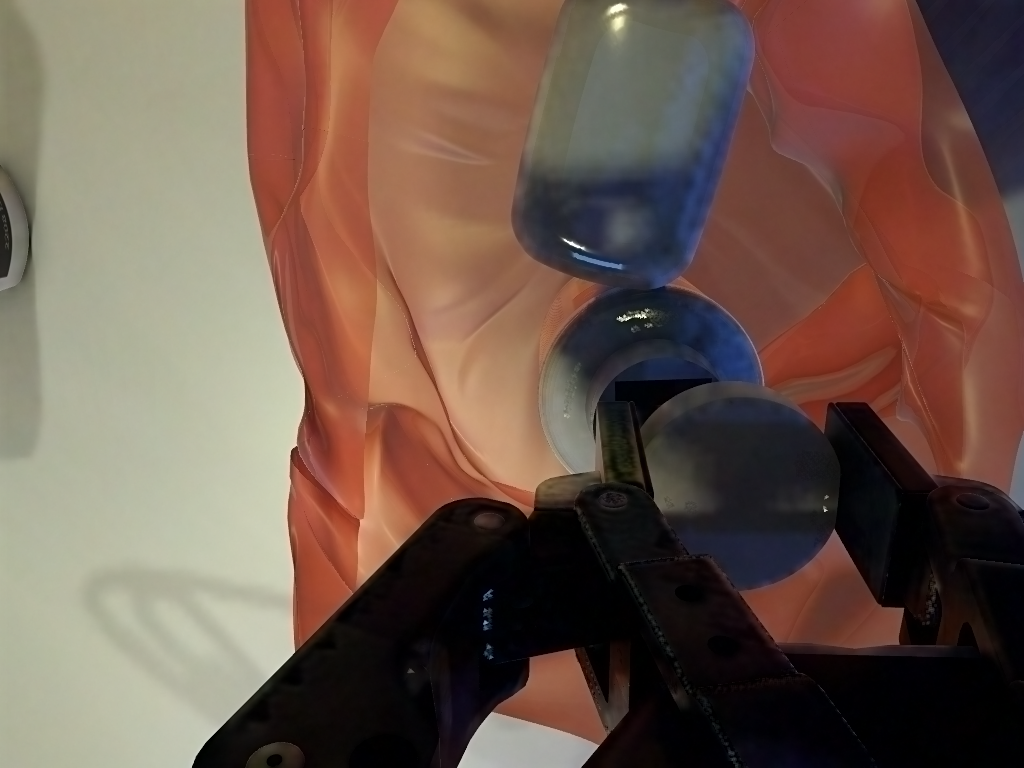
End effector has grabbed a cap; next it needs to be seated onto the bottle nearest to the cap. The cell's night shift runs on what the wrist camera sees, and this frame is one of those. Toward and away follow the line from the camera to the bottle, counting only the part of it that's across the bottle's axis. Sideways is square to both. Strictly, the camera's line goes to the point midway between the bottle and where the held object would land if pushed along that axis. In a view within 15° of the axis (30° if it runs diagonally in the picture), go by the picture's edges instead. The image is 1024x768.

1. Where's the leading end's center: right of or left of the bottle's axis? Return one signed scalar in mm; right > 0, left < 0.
6.4

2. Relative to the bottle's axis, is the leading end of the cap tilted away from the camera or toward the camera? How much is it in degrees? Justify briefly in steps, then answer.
Leading end at [725, 476]
10 mm back along its center line: [735, 496]
If it were straight, that would be at [736, 494]
The difference has a component of 1.3 px away from the camera
At about 4.97 px/mm, that's 1.3 / 4.97 = 0.3 mm
Its back end leans asin(0.3 / 10) = 2° that way, so its leading end points toward the camera
Answer: 2 deg toward

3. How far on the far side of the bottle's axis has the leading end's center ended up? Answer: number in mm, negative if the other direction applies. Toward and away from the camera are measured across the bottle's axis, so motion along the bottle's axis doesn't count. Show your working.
Leading end at [725, 476], bottle at [663, 425]
Gap along the axis ≈ 19.9 mm
Pushed straight on, it lands at [706, 444]
Its miss has a component of 35.8 px away from the camera
Scale that way ≈ 4.29 px/mm
Offset = 35.8 / 4.29 = 8.3 mm
Answer: 8.3

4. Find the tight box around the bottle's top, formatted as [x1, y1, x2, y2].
[592, 356, 734, 492]

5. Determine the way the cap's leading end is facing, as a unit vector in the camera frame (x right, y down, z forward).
[0.05, -0.28, 0.96]

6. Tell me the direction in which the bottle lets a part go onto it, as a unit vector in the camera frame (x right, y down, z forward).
[0.04, -0.25, 0.97]
